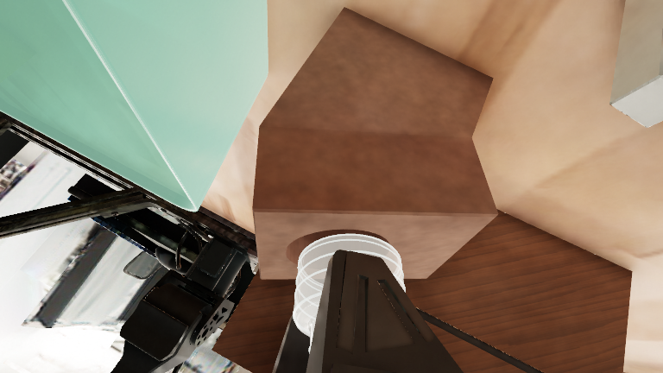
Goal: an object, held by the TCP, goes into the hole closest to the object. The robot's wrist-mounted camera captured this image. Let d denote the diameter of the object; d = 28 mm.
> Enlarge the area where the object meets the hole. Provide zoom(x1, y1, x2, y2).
zoom(220, 140, 450, 370)
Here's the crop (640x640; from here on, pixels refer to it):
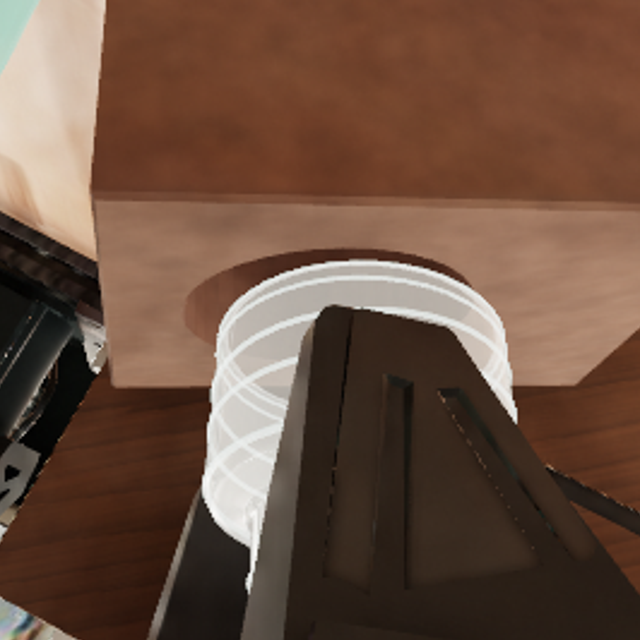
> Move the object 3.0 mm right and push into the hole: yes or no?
No. That move goes the wrong way. Tilt the object's tail end 3 degrees right and 13 degrees away from the camera, pivoting on its leading end. Shift the object 3.0 mm left. Then push it straight in.
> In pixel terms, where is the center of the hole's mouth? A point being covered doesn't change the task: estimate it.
(328, 311)
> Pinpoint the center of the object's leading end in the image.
(360, 346)
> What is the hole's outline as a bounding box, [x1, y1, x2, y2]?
[181, 248, 474, 361]
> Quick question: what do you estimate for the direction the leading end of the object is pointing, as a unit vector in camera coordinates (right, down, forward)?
[0.03, -0.70, 0.71]
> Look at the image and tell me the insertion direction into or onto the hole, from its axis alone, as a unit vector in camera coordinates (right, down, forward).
[-0.05, -0.84, 0.54]
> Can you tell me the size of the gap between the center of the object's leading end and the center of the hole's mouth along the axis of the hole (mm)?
3.9 mm
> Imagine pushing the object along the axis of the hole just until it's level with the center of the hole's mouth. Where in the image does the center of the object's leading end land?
(357, 308)
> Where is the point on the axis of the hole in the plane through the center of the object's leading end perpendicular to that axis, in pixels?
(330, 349)
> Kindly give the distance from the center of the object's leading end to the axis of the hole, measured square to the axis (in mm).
3.0 mm
